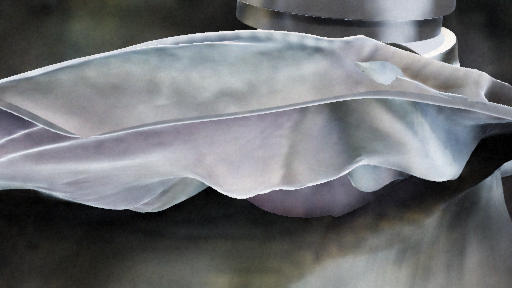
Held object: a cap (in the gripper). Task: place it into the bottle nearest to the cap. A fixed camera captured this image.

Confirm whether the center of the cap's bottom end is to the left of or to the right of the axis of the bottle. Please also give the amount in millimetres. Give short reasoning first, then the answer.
Bottom at (338, 21), bottle at (341, 42)
Gap along the axis ≈ 7.0 mm
Pushed straight in, it lands at (339, 42)
Its miss has a component of 1.8 px to the left
Scale that way ≈ 2.95 px/mm
Offset = 1.8 / 2.95 = 0.6 mm
Answer: Left, 0.6 mm

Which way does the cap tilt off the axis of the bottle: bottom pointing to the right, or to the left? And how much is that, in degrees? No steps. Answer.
Left, 7°

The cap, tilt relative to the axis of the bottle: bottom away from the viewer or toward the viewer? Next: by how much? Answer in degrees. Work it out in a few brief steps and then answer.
If it were straight, the cap would be seen about 77° from end-on
It's seen about 79° from end-on
Its top leans 79 - 77 = 2° away from the viewer, so its bottom points toward the viewer
Answer: Toward, 2°

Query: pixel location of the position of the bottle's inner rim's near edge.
(342, 68)

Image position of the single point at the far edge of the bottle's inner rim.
(340, 19)

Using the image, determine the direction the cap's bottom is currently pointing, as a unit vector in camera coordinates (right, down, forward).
[-0.07, 0.96, 0.28]

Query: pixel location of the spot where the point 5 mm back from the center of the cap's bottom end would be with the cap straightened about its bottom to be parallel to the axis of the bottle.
(337, 7)
